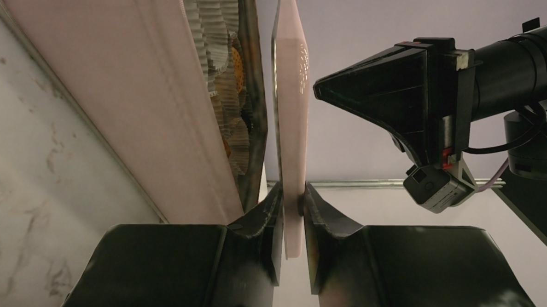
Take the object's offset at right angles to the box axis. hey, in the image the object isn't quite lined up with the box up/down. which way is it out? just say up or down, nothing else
down
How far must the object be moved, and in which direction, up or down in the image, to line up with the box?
26.8 mm up
